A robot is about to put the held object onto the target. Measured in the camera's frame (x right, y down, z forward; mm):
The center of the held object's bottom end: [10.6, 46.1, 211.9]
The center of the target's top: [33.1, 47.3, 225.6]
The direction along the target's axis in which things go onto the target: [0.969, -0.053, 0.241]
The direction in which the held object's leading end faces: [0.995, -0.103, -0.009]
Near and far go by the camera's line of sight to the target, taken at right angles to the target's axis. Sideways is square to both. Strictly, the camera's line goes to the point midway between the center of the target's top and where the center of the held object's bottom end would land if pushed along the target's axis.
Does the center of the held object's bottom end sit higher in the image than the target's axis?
yes
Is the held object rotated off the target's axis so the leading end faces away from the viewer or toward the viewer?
toward
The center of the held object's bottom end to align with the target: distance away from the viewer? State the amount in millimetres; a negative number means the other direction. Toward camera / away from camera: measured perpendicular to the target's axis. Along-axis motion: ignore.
+8.2
